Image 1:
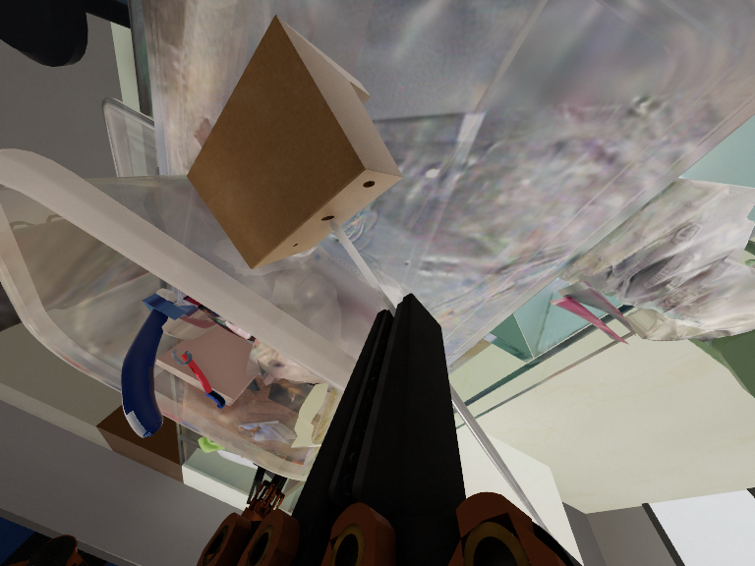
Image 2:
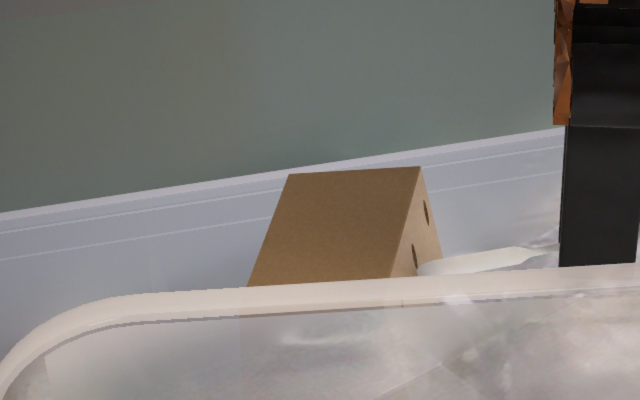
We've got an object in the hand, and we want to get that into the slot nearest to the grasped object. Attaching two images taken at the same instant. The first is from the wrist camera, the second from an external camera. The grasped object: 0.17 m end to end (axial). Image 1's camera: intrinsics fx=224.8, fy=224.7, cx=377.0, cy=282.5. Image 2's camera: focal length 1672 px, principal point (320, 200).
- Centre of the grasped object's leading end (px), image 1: (331, 220)
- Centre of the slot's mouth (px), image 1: (328, 218)
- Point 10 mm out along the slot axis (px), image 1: (341, 240)
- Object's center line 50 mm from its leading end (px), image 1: (400, 320)
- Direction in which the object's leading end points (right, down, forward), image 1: [-0.57, -0.82, 0.01]
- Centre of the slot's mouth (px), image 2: (414, 256)
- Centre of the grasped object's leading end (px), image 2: (417, 273)
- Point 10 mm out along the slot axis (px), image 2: (446, 255)
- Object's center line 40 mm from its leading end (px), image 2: (546, 249)
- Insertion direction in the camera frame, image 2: [-0.95, 0.05, 0.31]
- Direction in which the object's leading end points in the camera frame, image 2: [-0.94, 0.18, 0.27]
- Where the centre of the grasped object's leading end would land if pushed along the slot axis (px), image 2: (416, 273)
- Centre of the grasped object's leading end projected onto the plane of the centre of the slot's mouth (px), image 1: (330, 220)
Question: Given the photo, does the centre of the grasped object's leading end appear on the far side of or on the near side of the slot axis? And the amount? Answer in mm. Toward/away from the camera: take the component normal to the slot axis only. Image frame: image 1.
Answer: Far side, 5 mm
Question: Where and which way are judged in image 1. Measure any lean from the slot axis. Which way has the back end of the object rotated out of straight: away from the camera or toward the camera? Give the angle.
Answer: Toward the camera, 7°
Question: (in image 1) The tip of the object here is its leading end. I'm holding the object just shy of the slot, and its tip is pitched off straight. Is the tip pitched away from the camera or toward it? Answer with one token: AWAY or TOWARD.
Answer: AWAY
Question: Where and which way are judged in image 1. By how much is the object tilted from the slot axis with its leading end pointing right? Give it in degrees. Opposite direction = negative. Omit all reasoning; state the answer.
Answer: -3
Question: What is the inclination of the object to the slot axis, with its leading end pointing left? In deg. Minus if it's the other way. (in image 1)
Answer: 3
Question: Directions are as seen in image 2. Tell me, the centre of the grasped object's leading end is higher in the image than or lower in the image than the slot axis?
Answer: Lower
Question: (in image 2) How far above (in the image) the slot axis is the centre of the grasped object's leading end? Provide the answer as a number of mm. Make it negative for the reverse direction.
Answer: -5
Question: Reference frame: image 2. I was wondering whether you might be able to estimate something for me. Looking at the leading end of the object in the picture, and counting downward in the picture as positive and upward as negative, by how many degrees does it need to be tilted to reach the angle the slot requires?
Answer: -8°
